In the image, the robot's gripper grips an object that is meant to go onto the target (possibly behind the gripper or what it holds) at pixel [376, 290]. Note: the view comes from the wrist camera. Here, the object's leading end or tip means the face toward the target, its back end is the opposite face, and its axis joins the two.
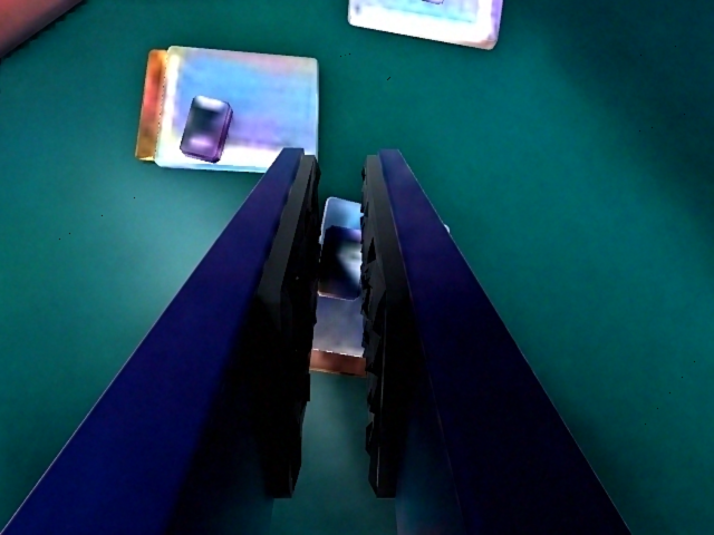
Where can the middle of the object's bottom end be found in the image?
[342, 264]
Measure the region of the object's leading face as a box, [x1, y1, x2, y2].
[314, 227, 369, 302]
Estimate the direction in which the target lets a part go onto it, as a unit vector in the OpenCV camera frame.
[-0.07, 0.11, 0.99]
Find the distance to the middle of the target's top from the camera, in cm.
11.1 cm
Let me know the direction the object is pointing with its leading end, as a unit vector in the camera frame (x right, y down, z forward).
[-0.02, 0.14, 0.99]
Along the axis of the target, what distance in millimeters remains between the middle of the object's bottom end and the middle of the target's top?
Can't tell exactly from nearly end-on: roughly 8 to 20 mm. A look from the side would help.
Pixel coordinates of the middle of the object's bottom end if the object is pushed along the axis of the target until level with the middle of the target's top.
[340, 271]
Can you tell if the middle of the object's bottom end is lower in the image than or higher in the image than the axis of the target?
higher
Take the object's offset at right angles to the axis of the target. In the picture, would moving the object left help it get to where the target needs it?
No
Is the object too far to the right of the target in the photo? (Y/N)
N
